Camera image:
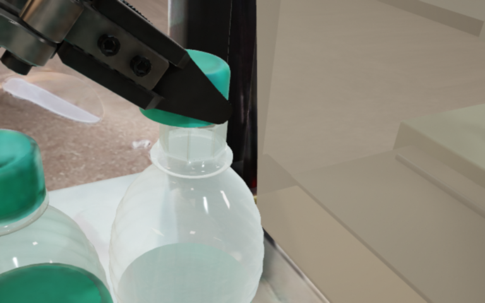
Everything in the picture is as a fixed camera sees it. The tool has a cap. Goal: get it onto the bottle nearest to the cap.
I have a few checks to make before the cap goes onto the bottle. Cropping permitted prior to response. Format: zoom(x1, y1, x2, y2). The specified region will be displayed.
zoom(80, 50, 230, 200)
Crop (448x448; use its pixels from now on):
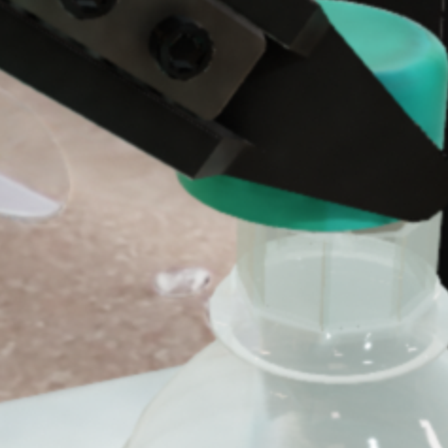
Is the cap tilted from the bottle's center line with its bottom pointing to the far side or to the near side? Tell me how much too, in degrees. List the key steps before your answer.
Bottom at (307, 176)
10 mm back along its center line: (313, 97)
If it were straight, that would be at (310, 97)
The difference has a component of 0.6 px to the far side
At about 3.27 px/mm, that's 0.6 / 3.27 = 0.2 mm
Its upper end leans asin(0.2 / 10) = 1° that way, so its bottom points to the near side
Answer: near side, 1°
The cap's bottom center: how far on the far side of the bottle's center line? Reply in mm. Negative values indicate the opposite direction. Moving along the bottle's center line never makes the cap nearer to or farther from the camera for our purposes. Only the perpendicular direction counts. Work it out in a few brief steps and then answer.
Bottom at (307, 176), bottle at (339, 196)
Gap along the axis ≈ 5.5 mm
Pushed straight on, it lands at (306, 217)
Its miss has a component of 22.6 px to the near side
Scale that way ≈ 3.61 px/mm
Offset = 22.6 / 3.61 = 6.3 mm
Answer: -6.3
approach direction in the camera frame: [-0.09, 0.86, 0.49]
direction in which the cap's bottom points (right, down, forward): [-0.12, 0.87, 0.48]
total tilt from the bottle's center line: 2°
